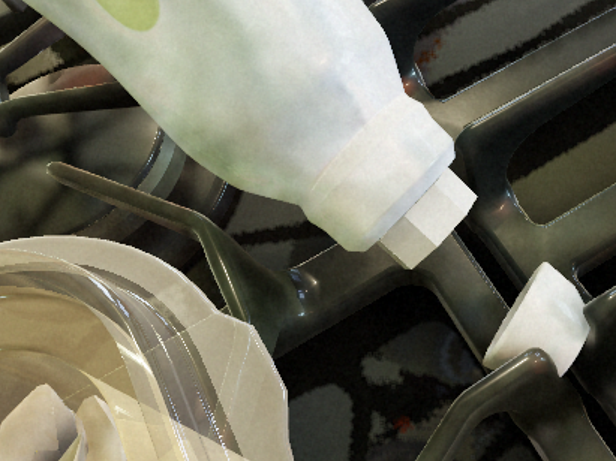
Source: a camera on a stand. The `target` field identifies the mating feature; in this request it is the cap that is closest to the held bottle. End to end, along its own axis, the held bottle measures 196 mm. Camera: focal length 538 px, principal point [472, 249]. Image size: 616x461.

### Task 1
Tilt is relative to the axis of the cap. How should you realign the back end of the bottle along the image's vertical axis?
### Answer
Tilt it down

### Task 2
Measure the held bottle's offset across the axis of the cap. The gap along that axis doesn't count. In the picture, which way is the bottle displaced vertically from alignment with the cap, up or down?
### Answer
Up

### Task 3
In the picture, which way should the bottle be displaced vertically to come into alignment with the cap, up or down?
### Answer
Down

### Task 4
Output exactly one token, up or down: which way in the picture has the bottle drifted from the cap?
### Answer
up

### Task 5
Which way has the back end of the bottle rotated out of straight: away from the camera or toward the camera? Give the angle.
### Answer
Toward the camera, 15°

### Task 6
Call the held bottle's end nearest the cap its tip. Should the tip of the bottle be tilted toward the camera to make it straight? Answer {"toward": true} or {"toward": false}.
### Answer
{"toward": true}
